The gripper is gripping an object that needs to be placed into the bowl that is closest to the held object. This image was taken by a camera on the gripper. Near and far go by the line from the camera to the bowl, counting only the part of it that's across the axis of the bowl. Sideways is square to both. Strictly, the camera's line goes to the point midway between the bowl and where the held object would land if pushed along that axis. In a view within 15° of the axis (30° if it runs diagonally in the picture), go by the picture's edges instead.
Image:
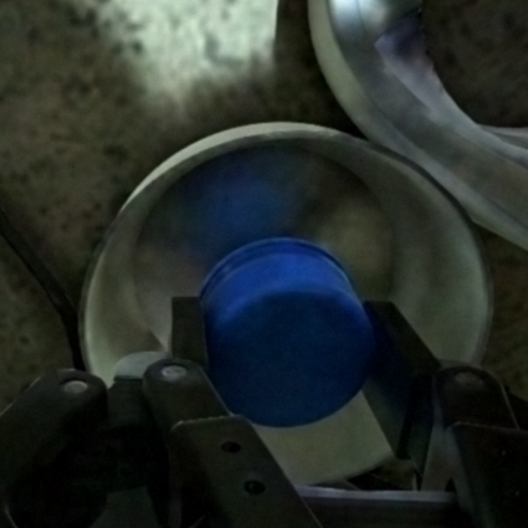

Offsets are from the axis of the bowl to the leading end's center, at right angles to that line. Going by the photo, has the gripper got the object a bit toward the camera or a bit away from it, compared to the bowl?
A bit toward the camera, 8.9 mm.

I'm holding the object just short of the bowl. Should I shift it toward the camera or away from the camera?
I should shift it away from the camera.
